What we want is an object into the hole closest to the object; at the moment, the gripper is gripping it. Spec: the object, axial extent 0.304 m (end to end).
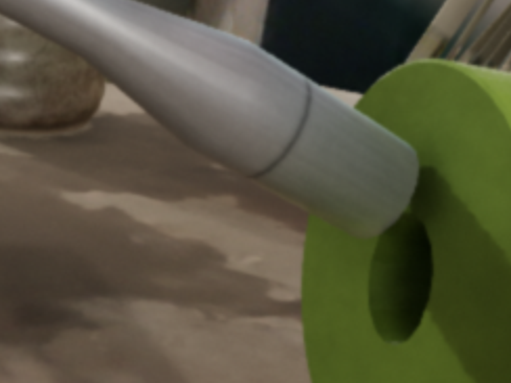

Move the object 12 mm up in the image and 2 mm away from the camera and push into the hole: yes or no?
No. That move goes the wrong way. Tilt the object's back end 17 degrees down in the image and 12 degrees away from the camera, pivoting on its leading end. Shift the object 12 mm down in the image and 2 mm away from the camera. Then slide it straight in.
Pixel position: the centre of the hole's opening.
[398, 278]
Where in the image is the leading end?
[381, 190]
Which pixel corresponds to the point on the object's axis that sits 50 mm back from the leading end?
[77, 27]
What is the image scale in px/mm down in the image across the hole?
6.9
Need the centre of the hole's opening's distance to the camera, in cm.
14.2 cm
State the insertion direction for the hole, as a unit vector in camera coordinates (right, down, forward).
[0.91, 0.04, 0.41]
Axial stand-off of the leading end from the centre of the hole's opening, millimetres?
5 mm
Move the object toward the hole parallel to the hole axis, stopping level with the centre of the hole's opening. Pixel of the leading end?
[411, 193]
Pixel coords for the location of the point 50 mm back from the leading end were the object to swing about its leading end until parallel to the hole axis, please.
[22, 158]
